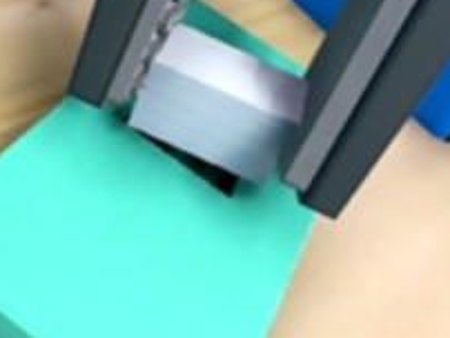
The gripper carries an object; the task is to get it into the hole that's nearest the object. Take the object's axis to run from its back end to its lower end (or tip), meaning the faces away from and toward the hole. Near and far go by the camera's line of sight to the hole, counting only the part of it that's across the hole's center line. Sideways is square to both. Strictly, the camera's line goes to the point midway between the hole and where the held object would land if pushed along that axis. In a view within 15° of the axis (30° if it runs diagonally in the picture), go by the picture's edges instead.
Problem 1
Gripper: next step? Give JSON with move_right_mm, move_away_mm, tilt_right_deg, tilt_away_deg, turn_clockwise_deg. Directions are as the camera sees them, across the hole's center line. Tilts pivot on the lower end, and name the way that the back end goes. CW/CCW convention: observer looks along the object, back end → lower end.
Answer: {"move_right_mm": -1.8, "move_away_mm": 2.1, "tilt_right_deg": 3, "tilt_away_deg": -2, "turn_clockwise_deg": 12}
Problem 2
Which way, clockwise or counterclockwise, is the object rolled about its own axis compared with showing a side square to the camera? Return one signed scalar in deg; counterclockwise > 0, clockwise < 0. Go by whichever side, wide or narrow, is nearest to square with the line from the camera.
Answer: +5
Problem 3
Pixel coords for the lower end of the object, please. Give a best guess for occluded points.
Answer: [203, 132]
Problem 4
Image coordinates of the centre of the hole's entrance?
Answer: [187, 135]
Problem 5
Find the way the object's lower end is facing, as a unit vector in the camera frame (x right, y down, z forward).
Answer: [-0.31, 0.71, 0.63]
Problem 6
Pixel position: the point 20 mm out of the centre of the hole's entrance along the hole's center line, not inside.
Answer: [246, 37]
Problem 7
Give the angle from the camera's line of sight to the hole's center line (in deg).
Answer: 46
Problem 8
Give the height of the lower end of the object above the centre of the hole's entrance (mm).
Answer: 4
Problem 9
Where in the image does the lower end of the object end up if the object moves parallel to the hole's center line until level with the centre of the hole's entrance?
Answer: [192, 149]
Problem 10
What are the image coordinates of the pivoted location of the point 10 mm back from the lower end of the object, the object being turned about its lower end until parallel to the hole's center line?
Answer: [233, 84]
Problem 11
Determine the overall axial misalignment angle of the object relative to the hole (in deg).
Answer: 4
